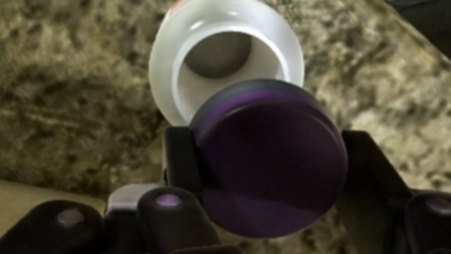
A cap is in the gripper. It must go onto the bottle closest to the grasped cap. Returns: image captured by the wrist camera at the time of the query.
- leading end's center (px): (258, 147)
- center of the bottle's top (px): (230, 84)
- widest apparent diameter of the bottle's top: 119 px
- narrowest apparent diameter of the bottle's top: 115 px
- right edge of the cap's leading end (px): (333, 146)
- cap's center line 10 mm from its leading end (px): (265, 166)
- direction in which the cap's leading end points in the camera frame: [0.00, -0.34, 0.94]
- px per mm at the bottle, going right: 3.5

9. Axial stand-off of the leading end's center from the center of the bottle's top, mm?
Unclear from nearly end-on: about 6 to 26 mm. A side view would help.
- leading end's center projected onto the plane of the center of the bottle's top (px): (251, 129)
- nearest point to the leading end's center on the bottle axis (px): (235, 97)

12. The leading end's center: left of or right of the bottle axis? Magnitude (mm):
6 mm right

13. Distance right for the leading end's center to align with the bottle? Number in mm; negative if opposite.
-6

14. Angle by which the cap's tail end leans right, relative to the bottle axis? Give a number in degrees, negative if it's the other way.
4

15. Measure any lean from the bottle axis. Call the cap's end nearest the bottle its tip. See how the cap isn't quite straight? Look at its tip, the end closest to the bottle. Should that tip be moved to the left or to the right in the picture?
Right

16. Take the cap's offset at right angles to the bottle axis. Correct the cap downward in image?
No

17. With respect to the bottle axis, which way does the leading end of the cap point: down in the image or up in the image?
up

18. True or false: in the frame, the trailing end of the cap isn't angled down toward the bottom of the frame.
False
